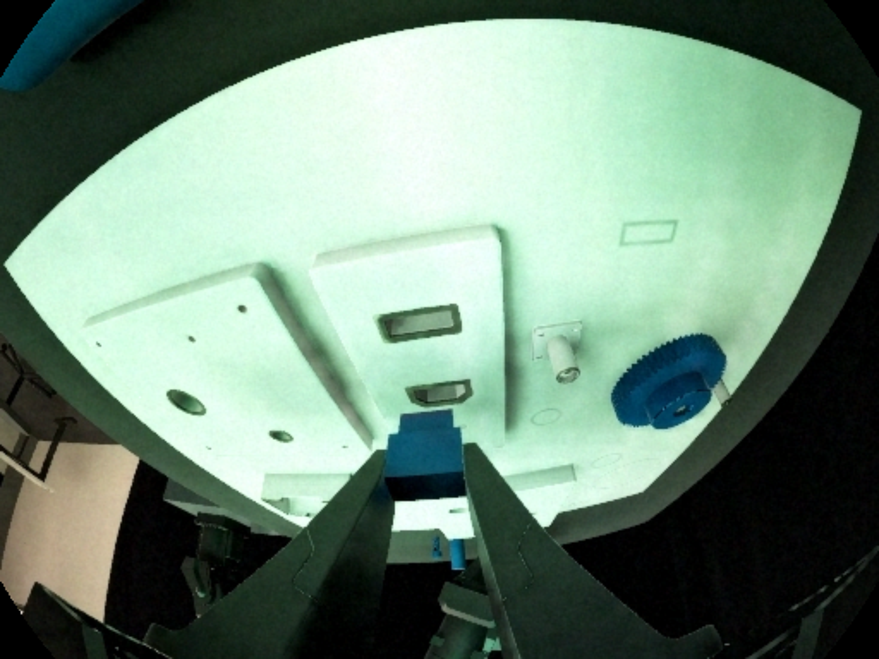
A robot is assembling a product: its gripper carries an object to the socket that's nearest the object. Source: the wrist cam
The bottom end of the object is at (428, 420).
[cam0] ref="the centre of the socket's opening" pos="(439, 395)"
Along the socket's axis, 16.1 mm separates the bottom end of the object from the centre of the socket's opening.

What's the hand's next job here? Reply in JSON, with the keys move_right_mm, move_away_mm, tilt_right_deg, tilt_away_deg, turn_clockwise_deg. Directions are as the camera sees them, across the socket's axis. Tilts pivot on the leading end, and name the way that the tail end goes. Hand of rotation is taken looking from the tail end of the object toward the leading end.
{"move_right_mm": 4.3, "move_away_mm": 9.7, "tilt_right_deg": 2, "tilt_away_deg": 17, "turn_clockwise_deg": 1}
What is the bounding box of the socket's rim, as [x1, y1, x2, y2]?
[414, 385, 464, 403]
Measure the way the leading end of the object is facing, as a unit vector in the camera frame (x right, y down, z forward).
[-0.01, -0.47, 0.88]
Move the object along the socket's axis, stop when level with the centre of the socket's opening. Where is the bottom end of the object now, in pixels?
(427, 380)
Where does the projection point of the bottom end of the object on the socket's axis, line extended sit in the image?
(441, 433)
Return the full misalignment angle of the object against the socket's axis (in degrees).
17
